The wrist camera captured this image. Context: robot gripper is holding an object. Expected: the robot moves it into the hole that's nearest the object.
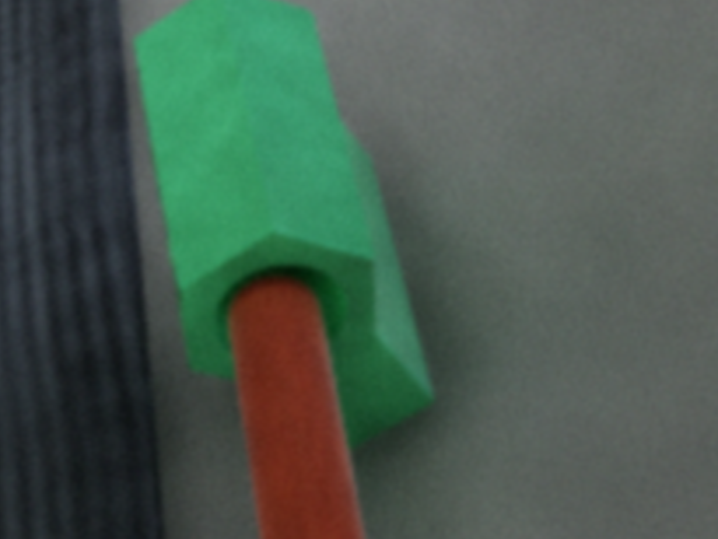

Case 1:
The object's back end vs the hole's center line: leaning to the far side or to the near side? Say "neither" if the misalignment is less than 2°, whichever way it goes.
near side
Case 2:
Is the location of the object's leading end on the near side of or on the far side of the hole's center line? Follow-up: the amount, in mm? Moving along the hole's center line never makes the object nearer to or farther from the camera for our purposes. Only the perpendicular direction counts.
1.9 mm to the near side
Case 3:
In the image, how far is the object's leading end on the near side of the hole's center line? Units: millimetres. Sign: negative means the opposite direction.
1.9
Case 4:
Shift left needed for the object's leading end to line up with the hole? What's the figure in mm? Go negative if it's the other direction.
-0.5
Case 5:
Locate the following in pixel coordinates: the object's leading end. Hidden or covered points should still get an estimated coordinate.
(273, 310)
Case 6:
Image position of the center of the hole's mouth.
(280, 316)
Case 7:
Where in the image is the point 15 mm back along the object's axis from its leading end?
(292, 423)
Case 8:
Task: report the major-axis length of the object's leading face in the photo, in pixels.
94
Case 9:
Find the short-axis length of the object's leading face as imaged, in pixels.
74
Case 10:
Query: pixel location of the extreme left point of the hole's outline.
(214, 330)
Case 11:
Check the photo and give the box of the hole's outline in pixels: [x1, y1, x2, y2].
[214, 264, 346, 364]
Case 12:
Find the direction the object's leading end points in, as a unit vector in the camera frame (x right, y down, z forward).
[-0.09, -0.75, 0.66]
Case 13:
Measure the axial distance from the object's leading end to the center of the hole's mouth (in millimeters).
1.1
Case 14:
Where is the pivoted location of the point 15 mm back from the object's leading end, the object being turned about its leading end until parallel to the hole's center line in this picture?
(299, 434)
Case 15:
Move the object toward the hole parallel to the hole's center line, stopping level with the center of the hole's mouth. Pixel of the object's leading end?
(271, 301)
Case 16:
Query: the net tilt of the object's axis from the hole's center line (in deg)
5
